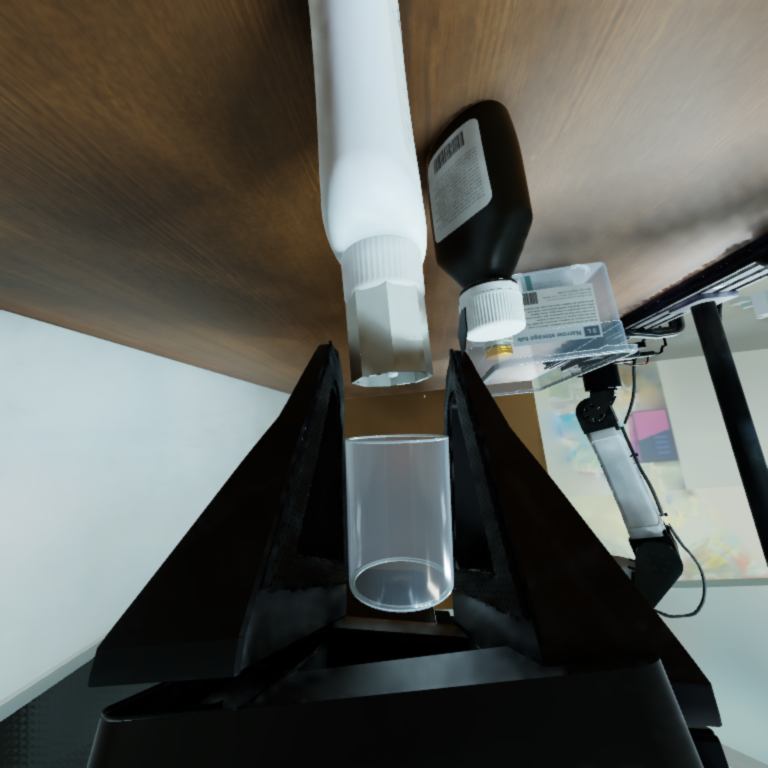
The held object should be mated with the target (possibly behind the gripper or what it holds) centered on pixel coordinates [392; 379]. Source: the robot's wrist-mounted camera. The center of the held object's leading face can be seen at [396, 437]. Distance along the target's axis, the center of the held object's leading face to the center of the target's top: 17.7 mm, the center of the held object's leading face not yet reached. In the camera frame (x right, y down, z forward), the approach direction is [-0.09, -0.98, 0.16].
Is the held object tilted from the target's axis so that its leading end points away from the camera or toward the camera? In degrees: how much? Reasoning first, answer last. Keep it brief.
If it were straight, the held object would be seen about 90° from end-on
It's seen about 93° from end-on
Its tail end leans 93 - 90 = 3° away from the camera, so its leading end points toward the camera
Final answer: 3 deg toward
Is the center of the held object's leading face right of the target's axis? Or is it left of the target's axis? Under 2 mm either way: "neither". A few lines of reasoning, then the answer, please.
Leading end at [396, 437], target at [392, 379]
Gap along the axis ≈ 17.7 mm
Pushed straight on, it lands at [390, 379]
Its miss has a component of 1.8 px left
Scale that way ≈ 3.2 px/mm
Offset = 1.8 / 3.2 = 0.6 mm
Final answer: neither
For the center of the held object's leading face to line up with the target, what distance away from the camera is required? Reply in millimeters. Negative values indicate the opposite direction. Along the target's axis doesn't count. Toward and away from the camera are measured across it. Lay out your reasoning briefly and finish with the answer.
Leading end at [396, 437], target at [392, 379]
Gap along the axis ≈ 17.7 mm
Pushed straight on, it lands at [390, 379]
Its miss has a component of 0.0 px toward the camera
Scale that way ≈ 0.55 px/mm
Offset = 0.0 / 0.55 = 0.0 mm
Final answer: 0.0
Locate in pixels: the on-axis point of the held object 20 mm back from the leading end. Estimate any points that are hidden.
[398, 505]
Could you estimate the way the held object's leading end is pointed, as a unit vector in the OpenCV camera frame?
[-0.03, -0.99, 0.11]
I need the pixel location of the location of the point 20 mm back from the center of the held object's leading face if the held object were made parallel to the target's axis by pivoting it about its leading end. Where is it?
[403, 505]
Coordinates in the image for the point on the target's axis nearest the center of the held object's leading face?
[398, 436]
